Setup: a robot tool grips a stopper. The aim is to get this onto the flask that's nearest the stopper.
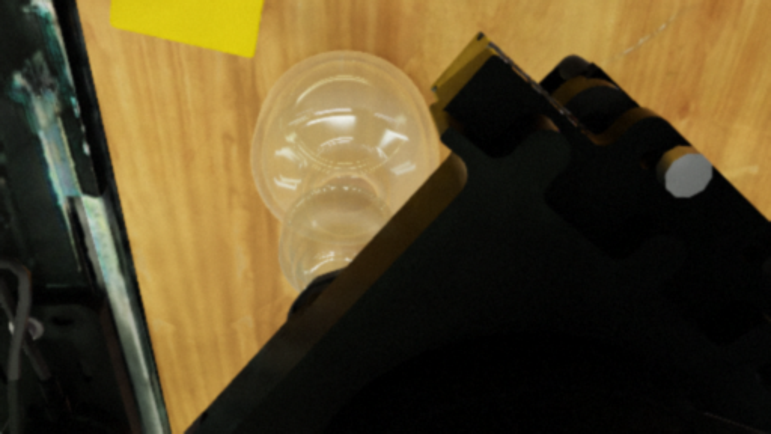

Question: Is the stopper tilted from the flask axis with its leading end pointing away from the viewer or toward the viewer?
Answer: Away
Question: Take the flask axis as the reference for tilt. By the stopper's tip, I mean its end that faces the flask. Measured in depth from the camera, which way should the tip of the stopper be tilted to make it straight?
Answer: Toward the camera
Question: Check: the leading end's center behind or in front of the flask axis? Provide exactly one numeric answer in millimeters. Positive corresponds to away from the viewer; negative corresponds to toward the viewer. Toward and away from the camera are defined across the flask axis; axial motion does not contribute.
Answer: -0.7
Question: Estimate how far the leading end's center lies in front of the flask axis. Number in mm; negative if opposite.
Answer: 0.7
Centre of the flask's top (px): (347, 204)
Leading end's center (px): (339, 236)
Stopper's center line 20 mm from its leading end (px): (339, 266)
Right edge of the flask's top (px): (388, 203)
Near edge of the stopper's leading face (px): (338, 181)
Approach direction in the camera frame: [-0.06, -0.54, 0.84]
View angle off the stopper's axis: 28 deg
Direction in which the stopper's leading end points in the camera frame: [-0.06, -0.44, 0.90]
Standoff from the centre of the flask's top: 20.9 mm
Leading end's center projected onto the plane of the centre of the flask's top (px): (339, 202)
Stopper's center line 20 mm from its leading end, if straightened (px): (339, 273)
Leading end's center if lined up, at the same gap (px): (348, 237)
